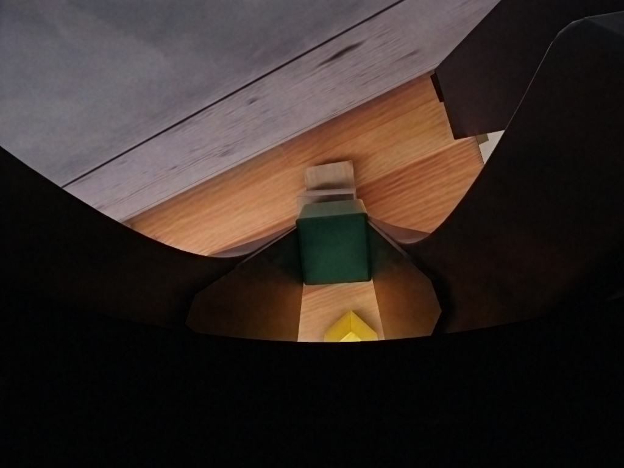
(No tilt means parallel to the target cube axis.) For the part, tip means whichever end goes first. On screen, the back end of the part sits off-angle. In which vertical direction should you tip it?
Up
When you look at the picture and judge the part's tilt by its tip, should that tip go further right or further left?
The tip should go further right.
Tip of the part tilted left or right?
Left
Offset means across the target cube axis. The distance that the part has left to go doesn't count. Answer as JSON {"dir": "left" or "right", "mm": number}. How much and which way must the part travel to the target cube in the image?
{"dir": "left", "mm": 4.6}
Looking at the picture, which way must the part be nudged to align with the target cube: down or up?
Up
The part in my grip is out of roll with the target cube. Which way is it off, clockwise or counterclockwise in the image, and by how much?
Counterclockwise, by 2°.
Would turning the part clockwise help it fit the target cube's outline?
Yes.
